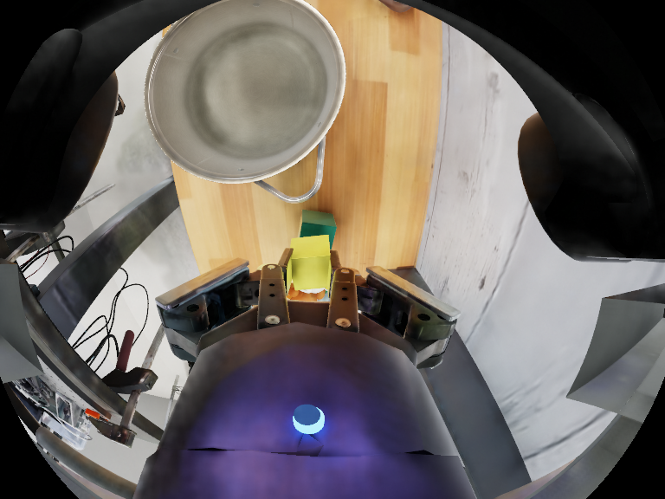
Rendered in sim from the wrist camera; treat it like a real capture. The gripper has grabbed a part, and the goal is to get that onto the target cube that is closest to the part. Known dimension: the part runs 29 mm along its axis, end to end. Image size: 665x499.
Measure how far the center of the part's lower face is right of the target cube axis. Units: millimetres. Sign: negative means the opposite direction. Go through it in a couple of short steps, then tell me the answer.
Leading end at x=312, y=251, target cube at x=316, y=240
Gap along the axis ≈ 14.1 mm
Pushed straight on, it lands at x=311, y=242
Its miss has a component of 5.3 px left
Scale that way ≈ 1.17 px/mm
Offset = 5.3 / 1.17 = 4.5 mm
=> -4.5

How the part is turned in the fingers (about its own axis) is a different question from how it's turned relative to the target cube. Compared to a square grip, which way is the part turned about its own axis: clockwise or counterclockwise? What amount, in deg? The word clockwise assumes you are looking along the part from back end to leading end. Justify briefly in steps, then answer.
Across its leading end, its midline runs from x=294, y=253 to x=330, y=249
Square in the fingers, that would run from x=294, y=250 to x=330, y=252
So it's rolled about 10° counterclockwise
=> Counterclockwise, 10 degrees

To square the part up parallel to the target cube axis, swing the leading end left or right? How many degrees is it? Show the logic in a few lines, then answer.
Leading end at x=312, y=251
20 mm back along its center line: x=311, y=266
If it were straight, that would be at x=313, y=265
The difference has a component of 1.5 px left
At about 1.36 px/mm, that's 1.5 / 1.36 = 1.1 mm
Its back end leans asin(1.1 / 20) = 3° that way, so its leading end points right
=> Left, 3 degrees

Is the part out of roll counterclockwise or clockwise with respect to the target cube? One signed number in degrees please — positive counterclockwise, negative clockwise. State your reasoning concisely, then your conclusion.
Across its leading end, its midline runs from x=294, y=253 to x=330, y=249
Matched to the target cube, that would run from x=294, y=248 to x=329, y=254
So it's rolled about 17° counterclockwise
=> 17

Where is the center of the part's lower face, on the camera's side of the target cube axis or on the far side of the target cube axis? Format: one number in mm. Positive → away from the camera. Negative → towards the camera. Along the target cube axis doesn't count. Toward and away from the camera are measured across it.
2.4

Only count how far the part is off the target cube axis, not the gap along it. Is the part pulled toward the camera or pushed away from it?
pushed

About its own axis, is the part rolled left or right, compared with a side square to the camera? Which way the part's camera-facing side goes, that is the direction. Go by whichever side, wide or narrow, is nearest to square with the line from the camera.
Left
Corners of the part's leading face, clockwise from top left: x=291, y=238, x=328, y=234, x=331, y=264, x=297, y=267
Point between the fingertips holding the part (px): x=310, y=259
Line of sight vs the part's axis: 33 degrees
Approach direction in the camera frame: [-0.11, -0.52, 0.85]
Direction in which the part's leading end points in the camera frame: [-0.05, -0.54, 0.84]
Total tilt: 3 degrees
